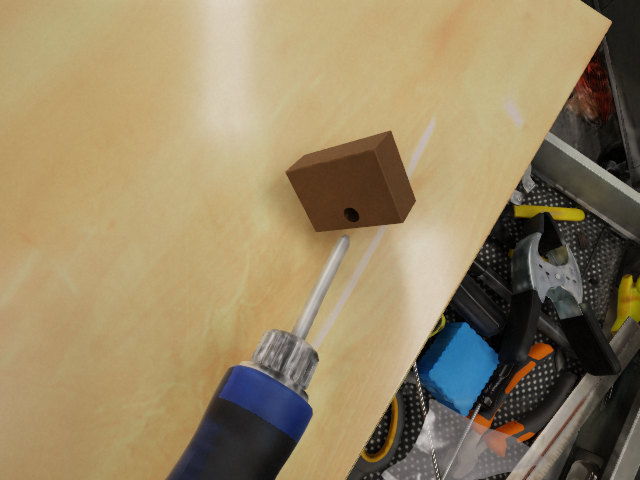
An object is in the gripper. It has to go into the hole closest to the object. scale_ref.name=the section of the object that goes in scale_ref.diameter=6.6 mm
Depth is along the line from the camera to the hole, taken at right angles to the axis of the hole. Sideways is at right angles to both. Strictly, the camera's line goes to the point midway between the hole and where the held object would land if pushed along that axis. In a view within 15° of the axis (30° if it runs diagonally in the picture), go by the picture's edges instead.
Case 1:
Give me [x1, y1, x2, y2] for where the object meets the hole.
[280, 190, 390, 300]
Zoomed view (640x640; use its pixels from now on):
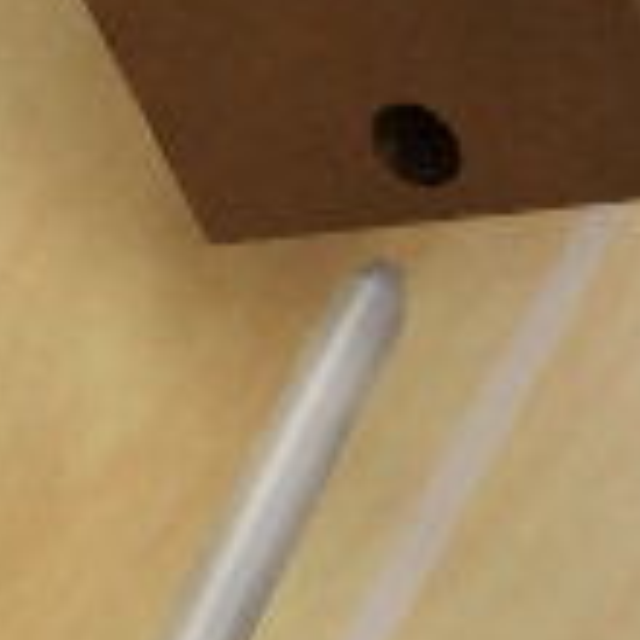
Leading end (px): [388, 271]
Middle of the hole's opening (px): [415, 145]
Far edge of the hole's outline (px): [394, 175]
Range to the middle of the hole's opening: 18.7 cm
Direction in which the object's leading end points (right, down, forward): [0.42, -0.72, 0.55]
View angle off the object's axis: 53.9 degrees
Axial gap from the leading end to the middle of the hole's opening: 15 mm
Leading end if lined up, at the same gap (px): [342, 242]
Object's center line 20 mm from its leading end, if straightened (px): [277, 425]
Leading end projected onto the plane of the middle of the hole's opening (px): [459, 173]

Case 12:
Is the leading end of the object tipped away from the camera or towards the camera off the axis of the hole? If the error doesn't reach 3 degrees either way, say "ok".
Towards

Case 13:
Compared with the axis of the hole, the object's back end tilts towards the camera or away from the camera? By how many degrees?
7.2 degrees away

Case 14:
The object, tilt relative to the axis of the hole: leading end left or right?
Left

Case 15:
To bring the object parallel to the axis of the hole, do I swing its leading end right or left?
Right

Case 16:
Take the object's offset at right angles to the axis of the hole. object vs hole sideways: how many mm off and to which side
5 mm, right
